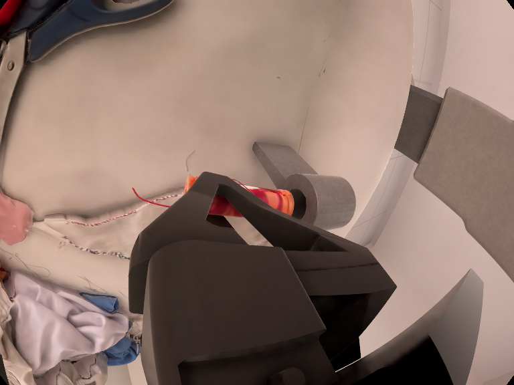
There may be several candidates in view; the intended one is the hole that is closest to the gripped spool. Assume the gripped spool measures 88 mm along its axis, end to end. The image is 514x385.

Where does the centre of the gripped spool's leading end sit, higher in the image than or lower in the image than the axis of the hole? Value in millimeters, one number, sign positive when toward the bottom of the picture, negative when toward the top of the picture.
0.6
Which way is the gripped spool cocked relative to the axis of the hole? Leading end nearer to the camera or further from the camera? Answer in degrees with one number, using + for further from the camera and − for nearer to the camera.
-3.4
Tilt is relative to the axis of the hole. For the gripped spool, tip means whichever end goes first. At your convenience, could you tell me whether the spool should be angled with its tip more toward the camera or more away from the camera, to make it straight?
Away
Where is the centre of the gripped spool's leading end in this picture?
(285, 206)
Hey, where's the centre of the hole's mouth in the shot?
(295, 204)
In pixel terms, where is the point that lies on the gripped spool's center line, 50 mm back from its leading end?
(203, 196)
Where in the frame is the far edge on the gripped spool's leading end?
(277, 206)
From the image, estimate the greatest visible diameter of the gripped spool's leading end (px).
31 px
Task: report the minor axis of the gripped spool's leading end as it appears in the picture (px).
17 px
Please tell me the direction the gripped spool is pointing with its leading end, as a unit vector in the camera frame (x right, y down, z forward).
[0.89, 0.13, 0.44]
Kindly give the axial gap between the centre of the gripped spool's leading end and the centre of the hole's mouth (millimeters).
7.3 mm
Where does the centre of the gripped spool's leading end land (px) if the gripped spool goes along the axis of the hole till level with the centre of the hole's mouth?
(295, 205)
